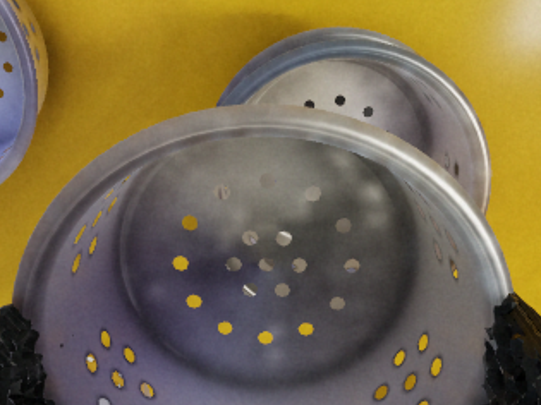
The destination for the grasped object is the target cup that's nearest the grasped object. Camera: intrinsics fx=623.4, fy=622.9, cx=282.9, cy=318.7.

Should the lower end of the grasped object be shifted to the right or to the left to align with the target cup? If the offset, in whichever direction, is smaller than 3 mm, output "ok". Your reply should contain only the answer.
right
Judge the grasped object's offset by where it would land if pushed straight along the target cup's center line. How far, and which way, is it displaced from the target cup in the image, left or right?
18.2 mm left
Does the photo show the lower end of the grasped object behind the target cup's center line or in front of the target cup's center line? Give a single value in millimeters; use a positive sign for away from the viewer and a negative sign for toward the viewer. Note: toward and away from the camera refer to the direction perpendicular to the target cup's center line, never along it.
-2.8
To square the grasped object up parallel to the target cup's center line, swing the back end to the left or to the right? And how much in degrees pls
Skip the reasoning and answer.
1° left
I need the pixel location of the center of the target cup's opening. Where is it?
(341, 202)
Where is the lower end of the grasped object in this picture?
(266, 263)
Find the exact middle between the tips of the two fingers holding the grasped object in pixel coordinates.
(265, 312)
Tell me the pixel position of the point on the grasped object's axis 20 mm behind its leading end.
(266, 312)
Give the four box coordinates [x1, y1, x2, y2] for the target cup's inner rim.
[207, 58, 477, 317]
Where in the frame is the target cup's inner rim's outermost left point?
(207, 219)
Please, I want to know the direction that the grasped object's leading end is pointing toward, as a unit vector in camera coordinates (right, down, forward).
[-0.02, -0.50, 0.87]
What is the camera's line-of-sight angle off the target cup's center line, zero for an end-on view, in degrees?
21
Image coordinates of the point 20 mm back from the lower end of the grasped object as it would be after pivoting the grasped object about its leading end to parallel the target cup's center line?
(265, 313)
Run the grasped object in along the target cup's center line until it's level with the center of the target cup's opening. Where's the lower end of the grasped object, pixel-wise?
(268, 200)
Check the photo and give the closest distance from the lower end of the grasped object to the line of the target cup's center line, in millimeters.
18.4
